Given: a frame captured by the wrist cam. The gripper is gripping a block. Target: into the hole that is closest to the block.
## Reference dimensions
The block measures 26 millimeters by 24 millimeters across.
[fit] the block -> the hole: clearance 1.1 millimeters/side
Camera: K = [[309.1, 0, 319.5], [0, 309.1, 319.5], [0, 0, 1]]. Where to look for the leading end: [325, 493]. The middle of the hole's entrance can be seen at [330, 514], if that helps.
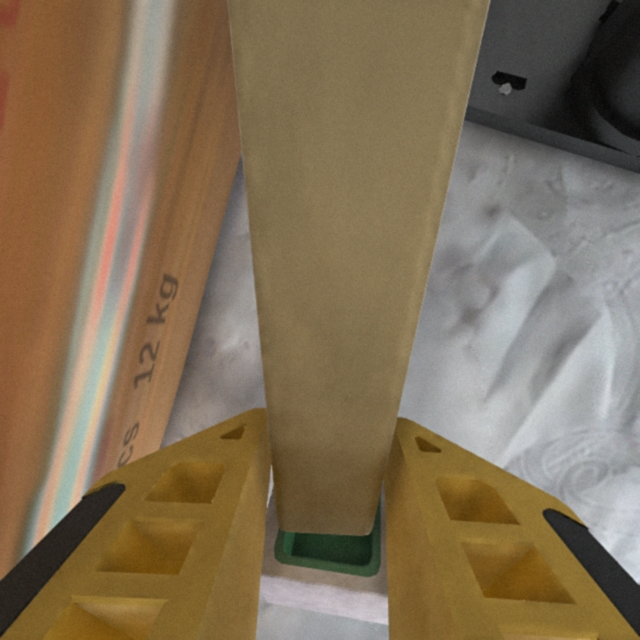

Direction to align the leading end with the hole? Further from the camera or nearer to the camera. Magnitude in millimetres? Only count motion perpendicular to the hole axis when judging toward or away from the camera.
Further, 2.3 mm
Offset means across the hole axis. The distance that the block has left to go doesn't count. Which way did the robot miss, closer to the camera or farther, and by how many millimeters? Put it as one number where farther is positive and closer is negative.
-2.3 mm
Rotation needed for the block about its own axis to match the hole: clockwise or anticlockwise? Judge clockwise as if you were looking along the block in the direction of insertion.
Clockwise
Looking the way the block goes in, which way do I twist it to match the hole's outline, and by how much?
Clockwise, 7°
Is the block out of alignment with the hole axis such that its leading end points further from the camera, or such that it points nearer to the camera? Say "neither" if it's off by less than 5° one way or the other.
neither
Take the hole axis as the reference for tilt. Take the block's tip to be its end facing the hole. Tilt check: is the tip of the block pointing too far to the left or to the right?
left
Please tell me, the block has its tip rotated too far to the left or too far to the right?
Too far to the left.
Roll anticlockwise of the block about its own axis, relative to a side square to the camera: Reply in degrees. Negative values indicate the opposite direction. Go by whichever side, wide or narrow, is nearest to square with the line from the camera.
2
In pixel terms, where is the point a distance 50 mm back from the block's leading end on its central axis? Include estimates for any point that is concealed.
[332, 363]
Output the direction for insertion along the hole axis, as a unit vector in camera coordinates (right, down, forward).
[0.11, 0.82, 0.56]
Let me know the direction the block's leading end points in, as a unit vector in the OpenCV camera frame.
[-0.02, 0.85, 0.52]
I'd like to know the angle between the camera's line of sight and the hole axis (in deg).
24°
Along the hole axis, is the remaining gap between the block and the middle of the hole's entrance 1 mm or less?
No
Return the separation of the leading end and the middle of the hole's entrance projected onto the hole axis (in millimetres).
18.6 mm
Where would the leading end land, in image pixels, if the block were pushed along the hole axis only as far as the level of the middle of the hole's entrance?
[330, 521]
